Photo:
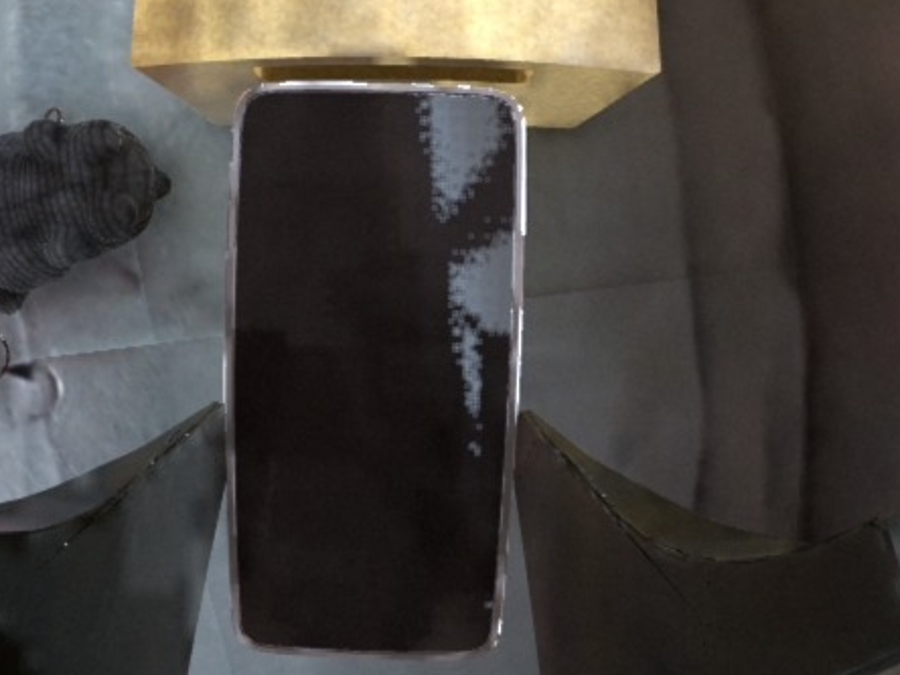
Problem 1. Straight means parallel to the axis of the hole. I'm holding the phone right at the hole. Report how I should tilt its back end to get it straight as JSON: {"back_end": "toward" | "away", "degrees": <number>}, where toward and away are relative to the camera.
{"back_end": "away", "degrees": 4}

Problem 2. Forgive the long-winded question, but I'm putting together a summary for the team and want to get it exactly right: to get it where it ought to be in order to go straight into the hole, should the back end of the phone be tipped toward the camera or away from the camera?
Away

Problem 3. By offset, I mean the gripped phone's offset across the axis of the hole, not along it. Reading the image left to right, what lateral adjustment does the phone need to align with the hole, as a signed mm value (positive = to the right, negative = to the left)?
+3.3 mm

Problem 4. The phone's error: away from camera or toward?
Toward the camera.
